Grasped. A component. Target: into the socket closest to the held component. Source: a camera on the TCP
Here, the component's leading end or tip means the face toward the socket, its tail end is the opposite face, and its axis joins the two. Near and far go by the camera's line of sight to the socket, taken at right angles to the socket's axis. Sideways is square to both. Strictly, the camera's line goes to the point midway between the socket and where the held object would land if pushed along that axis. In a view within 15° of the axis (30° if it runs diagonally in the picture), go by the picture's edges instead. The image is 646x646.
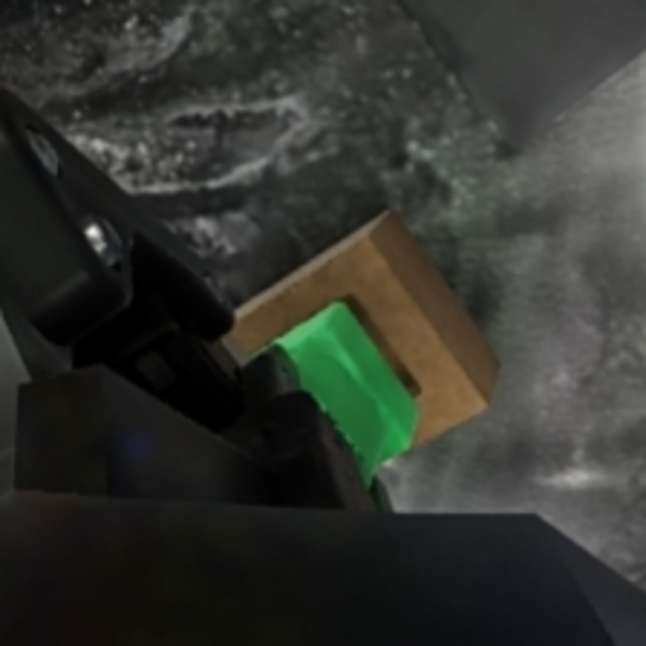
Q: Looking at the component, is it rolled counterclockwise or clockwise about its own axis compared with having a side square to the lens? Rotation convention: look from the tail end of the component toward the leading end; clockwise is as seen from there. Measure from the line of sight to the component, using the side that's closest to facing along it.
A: clockwise
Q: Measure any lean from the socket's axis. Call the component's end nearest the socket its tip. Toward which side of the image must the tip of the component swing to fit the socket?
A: Right
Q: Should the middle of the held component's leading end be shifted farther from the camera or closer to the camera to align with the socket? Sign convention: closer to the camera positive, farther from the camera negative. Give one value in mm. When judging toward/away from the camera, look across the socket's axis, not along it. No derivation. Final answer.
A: -9.9
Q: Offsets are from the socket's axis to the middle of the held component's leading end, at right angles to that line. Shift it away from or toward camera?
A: Away
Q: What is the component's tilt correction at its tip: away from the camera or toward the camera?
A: The tip needs 6° toward the camera.
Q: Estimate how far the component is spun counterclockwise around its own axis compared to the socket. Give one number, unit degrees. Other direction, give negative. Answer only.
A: 0
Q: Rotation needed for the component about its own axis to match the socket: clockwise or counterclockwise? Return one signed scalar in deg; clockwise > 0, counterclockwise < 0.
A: 0
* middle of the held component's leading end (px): (271, 421)
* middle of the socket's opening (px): (292, 397)
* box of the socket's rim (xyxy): [174, 290, 424, 487]
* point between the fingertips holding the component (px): (293, 444)
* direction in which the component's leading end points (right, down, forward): [0.22, -0.15, 0.96]
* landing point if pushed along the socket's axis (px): (309, 370)
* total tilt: 7 deg
